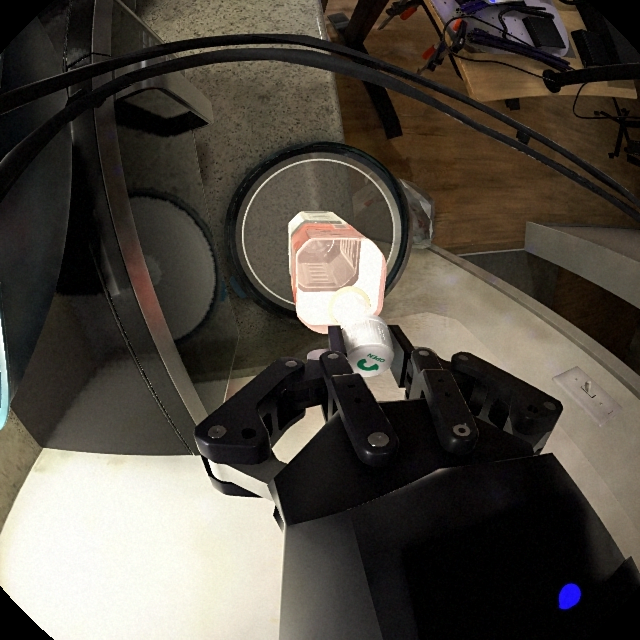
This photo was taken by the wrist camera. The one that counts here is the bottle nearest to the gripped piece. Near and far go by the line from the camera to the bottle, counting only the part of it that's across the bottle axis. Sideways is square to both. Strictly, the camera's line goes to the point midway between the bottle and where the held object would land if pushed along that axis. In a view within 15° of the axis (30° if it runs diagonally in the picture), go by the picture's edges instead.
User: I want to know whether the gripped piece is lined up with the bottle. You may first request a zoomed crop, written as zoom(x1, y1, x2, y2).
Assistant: zoom(310, 270, 410, 370)
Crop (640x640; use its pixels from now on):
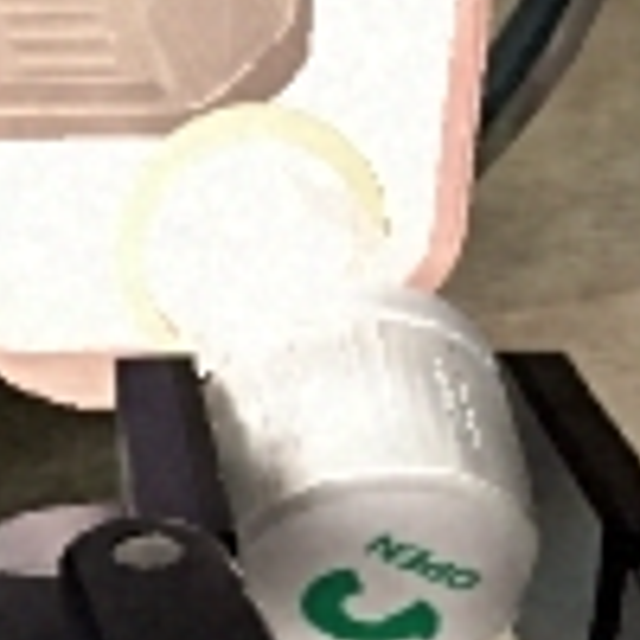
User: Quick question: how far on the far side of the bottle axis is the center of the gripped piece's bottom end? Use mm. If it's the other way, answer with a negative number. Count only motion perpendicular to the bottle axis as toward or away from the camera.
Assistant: -3.1
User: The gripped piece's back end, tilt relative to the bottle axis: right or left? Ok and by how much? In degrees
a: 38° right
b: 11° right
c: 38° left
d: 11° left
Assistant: d
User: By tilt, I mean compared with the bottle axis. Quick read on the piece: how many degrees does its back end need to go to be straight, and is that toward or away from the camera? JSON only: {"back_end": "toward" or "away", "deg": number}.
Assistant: {"back_end": "toward", "deg": 12}
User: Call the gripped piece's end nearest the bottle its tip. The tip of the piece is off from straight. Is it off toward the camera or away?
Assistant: toward
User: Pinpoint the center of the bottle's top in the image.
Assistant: (296, 326)
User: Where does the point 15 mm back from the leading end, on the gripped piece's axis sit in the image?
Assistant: (354, 519)
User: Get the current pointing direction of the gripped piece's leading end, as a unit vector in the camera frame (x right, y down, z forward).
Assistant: [-0.03, -0.68, 0.73]
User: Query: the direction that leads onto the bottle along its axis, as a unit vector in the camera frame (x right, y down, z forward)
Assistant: [-0.11, -0.46, 0.88]
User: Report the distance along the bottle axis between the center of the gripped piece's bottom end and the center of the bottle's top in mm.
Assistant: 20.2 mm
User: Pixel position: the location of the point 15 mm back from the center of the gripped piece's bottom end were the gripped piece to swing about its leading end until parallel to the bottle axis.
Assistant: (373, 484)
